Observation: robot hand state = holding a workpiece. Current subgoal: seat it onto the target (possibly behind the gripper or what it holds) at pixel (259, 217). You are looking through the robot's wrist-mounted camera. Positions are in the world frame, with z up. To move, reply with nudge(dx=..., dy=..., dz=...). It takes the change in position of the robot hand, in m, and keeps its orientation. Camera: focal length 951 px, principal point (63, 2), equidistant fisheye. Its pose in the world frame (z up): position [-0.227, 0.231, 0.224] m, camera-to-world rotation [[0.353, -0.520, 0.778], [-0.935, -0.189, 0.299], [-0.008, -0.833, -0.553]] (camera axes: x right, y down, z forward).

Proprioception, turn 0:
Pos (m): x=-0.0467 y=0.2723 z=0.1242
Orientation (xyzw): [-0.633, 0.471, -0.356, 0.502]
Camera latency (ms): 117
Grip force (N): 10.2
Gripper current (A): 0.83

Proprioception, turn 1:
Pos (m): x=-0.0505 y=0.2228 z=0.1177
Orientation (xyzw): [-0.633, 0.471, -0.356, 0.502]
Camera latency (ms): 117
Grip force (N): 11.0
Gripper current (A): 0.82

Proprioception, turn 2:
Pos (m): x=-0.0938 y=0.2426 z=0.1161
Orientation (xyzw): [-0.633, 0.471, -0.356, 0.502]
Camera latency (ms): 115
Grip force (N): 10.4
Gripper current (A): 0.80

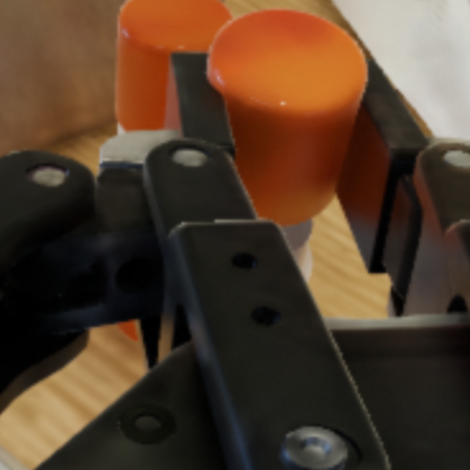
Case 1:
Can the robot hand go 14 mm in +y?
nudge(dx=0.0000, dy=0.0140, dz=0.0000)
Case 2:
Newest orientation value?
[-0.633, 0.471, -0.356, 0.502]
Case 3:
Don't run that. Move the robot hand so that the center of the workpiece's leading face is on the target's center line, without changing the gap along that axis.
nudge(dx=0.0047, dy=0.0000, dz=0.0000)
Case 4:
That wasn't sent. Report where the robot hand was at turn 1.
x=-0.0505 y=0.2228 z=0.1177
